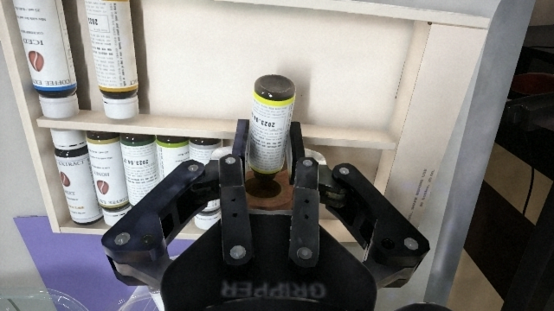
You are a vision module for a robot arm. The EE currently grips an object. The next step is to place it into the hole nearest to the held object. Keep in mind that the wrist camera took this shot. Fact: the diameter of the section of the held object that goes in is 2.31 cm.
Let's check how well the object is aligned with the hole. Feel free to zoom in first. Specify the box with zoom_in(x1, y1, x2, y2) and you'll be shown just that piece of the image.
zoom_in(190, 60, 360, 230)
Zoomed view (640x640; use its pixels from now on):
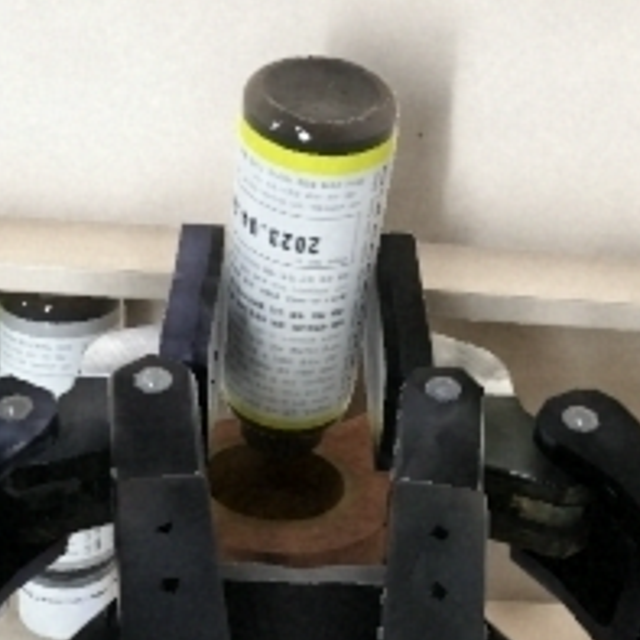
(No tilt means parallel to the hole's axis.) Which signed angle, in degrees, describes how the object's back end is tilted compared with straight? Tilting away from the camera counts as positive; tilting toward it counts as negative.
-15°
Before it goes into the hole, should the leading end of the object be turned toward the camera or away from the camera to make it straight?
toward
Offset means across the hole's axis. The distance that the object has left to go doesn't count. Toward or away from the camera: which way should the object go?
Toward the camera
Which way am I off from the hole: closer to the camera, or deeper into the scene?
Deeper into the scene.
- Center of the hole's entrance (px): [273, 479]
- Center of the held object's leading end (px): [282, 425]
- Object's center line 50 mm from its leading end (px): [308, 201]
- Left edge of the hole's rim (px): [201, 470]
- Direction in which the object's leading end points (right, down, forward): [-0.11, 0.74, 0.67]
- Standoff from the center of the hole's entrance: 8.5 mm
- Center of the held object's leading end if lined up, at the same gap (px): [278, 440]
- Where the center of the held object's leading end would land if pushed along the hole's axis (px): [277, 464]
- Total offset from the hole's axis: 5.3 mm
